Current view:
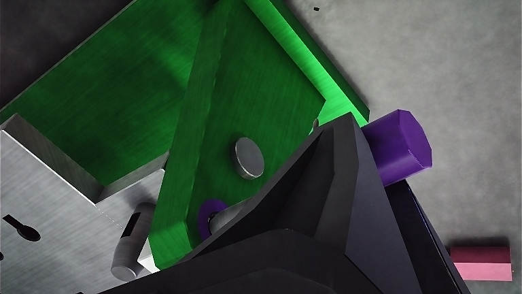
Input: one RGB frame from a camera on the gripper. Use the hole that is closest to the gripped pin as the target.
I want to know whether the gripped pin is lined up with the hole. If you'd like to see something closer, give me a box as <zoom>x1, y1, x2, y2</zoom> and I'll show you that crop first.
<zoom>140, 190, 240, 290</zoom>
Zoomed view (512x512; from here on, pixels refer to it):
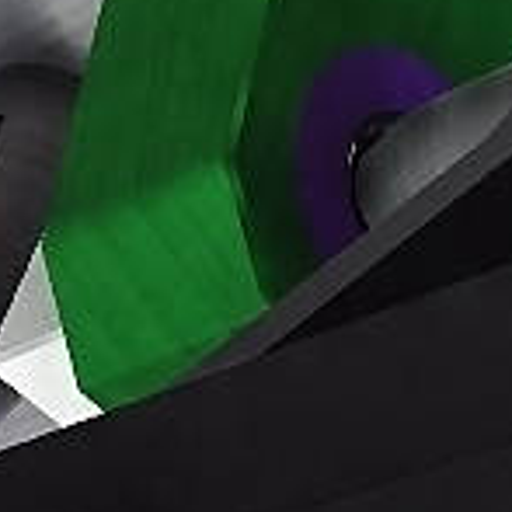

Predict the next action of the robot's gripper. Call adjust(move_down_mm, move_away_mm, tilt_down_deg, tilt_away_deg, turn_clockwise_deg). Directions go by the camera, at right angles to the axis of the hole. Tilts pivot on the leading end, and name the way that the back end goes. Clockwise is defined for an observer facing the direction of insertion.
adjust(0.3, 4.7, 0, 0, 0)
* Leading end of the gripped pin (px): (390, 201)
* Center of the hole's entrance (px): (410, 197)
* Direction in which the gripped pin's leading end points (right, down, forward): [-0.75, 0.40, 0.54]

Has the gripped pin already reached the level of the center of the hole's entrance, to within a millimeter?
No
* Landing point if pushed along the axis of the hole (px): (357, 216)
